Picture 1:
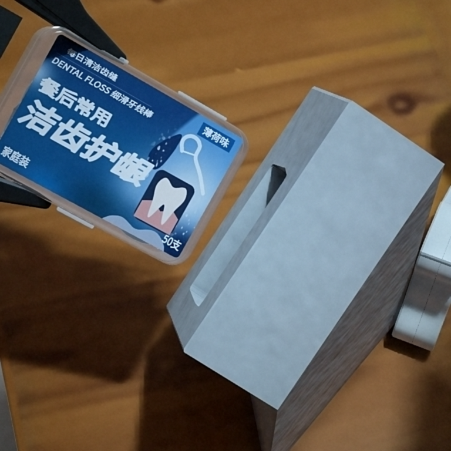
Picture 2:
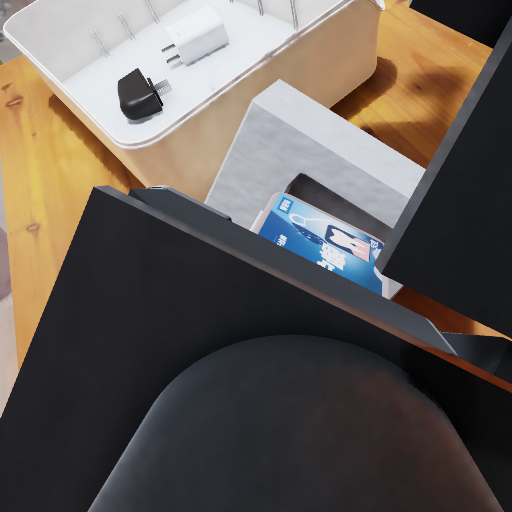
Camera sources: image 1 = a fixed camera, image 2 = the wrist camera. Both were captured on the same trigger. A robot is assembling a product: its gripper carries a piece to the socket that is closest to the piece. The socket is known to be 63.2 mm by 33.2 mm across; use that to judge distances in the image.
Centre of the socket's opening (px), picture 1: [237, 232]
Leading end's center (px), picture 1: [211, 200]
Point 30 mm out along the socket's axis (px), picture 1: [174, 191]
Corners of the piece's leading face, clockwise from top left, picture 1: [233, 138], [253, 147], [189, 264], [172, 250]
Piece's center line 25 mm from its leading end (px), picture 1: [157, 170]
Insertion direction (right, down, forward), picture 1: [0.82, 0.53, 0.21]
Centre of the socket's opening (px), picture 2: [335, 228]
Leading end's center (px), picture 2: [318, 239]
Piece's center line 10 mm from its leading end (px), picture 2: [316, 249]
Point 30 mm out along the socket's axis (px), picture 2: [322, 259]
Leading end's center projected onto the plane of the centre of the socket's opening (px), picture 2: [325, 224]
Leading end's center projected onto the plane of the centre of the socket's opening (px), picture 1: [244, 221]
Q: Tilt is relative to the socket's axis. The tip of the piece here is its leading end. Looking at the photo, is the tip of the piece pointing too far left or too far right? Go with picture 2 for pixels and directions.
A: It's pointing too far left.
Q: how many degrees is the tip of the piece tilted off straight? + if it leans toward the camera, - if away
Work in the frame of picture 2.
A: -5°
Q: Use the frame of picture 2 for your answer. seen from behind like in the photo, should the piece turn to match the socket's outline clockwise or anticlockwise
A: clockwise
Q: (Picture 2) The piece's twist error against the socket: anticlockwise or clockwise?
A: The twist error is anticlockwise.
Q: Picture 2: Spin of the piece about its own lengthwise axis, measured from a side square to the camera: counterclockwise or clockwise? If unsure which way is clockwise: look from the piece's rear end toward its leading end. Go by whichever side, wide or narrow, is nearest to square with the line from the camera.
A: Clockwise
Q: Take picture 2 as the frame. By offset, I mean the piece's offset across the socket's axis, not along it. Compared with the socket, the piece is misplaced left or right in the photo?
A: Left
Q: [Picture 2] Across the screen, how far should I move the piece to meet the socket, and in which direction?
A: 5.2 mm to the right
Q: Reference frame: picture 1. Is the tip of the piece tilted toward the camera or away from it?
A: away
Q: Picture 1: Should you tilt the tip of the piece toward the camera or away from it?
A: toward
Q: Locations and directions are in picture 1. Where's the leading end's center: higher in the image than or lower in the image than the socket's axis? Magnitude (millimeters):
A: 5.2 mm higher
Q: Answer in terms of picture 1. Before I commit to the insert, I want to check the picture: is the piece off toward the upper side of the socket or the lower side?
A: It's off toward the upper side in the picture.
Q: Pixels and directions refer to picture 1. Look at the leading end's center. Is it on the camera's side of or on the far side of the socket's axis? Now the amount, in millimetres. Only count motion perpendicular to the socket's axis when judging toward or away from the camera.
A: 0.8 mm to the far side
